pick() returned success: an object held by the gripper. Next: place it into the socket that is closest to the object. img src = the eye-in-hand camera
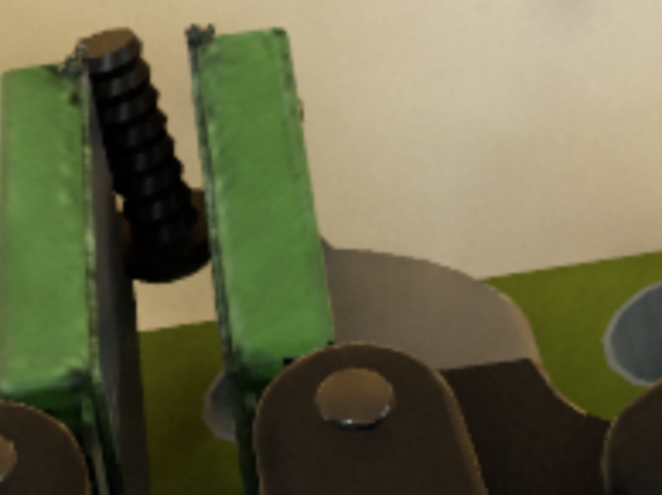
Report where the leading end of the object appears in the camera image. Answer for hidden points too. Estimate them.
(177, 263)
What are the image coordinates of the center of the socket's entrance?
(283, 383)
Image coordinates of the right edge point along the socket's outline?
(356, 350)
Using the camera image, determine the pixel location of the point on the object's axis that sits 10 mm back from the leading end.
(139, 151)
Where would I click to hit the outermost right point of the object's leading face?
(232, 242)
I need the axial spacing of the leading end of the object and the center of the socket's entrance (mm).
11.5
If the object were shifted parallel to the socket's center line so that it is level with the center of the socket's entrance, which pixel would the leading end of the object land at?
(229, 386)
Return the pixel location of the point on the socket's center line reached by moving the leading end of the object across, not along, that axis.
(230, 259)
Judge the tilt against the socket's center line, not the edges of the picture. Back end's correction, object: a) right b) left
b
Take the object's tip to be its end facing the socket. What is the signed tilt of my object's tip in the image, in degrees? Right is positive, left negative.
-4°
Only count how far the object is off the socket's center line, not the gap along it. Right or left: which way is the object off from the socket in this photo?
It's off to the left.
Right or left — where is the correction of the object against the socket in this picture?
Right
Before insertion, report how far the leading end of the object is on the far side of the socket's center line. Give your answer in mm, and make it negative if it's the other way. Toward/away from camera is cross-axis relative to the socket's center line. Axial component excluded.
+3.0
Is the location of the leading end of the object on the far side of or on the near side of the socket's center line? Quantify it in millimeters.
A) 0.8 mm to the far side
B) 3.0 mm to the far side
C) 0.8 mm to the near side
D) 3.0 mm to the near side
B
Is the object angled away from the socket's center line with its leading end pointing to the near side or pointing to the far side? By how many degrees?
0 degrees
